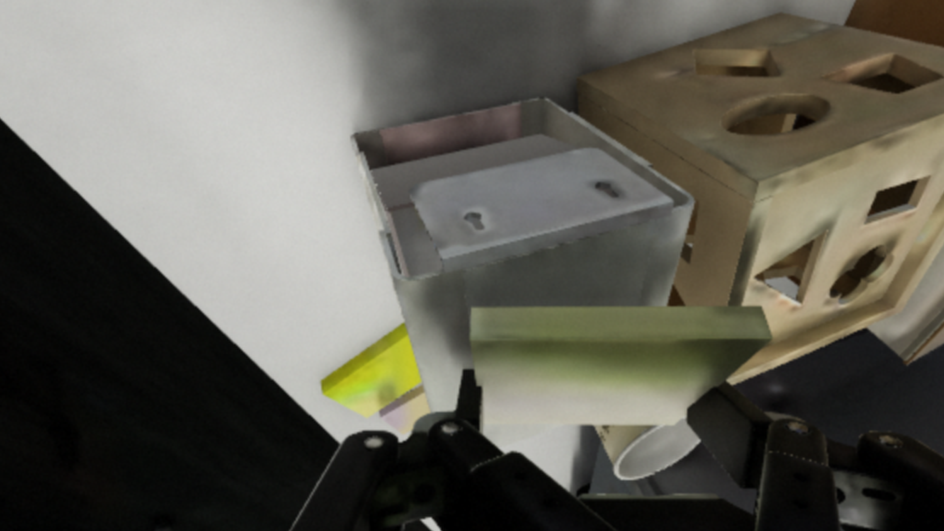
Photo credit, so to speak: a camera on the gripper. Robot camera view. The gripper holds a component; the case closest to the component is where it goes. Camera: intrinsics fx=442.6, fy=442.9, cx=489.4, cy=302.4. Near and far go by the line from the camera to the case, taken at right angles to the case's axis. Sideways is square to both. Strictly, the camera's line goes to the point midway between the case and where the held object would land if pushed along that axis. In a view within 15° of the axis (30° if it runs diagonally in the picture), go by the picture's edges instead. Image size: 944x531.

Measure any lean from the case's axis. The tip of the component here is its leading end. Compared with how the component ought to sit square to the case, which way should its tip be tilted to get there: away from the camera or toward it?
Away from the camera
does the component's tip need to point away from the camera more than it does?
yes
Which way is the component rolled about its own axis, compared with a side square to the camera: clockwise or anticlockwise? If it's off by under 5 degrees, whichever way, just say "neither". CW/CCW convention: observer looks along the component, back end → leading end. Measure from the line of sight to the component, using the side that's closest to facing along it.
Clockwise
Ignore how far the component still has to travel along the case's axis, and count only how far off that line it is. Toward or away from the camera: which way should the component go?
Away from the camera
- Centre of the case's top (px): (565, 349)
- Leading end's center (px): (590, 363)
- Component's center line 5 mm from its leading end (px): (592, 377)
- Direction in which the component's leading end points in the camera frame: [0.01, -0.85, 0.52]
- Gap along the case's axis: 26.0 mm
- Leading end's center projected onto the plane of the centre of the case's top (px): (557, 314)
